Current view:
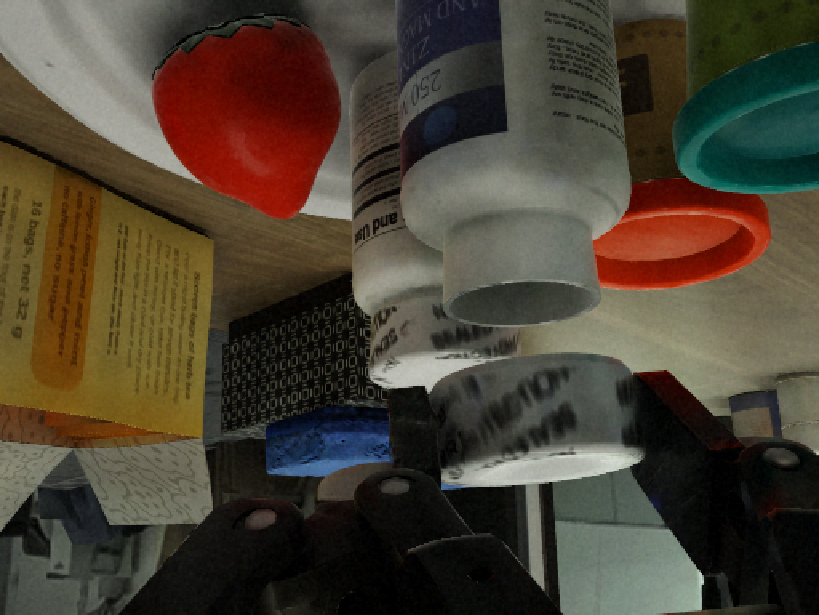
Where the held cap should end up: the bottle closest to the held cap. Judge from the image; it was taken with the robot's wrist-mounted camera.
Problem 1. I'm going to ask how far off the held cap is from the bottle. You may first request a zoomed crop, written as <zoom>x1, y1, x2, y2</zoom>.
<zoom>370, 220, 720, 570</zoom>
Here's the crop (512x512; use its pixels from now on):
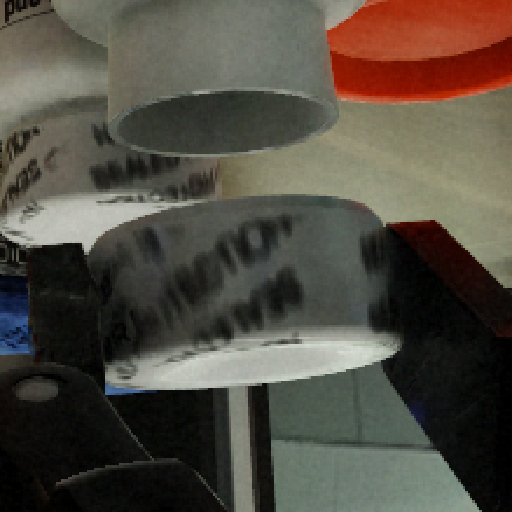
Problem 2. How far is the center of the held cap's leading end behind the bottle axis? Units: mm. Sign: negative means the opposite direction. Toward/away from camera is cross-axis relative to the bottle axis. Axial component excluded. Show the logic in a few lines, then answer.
Leading end at (232, 232), bottle at (221, 126)
Gap along the axis ≈ 14.6 mm
Pushed straight on, it lands at (225, 125)
Its miss has a component of 0.6 px toward the viewer
Scale that way ≈ 2.2 px/mm
Offset = 0.6 / 2.2 = 0.3 mm
Answer: -0.3
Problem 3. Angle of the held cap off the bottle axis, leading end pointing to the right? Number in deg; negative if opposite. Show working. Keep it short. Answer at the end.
Leading end at (232, 232)
10 mm back along its center line: (241, 308)
If it were straight, that would be at (236, 308)
The difference has a component of 5.0 px to the right
At about 7.88 px/mm, that's 5.0 / 7.88 = 0.6 mm
Its back end leans asin(0.6 / 10) = 3° that way, so its leading end points to the left
Answer: -3
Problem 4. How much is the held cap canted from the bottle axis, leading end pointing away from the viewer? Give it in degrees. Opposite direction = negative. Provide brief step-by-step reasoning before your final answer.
If it were straight, the held cap would be seen about 78° from end-on
It's seen about 77° from end-on
Its back end leans 78 - 77 = 1° toward the viewer, so its leading end points away from the viewer
Answer: 1
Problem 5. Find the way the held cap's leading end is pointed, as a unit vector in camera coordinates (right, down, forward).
[-0.08, -0.95, 0.31]
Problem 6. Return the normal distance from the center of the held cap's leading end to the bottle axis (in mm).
0.6 mm
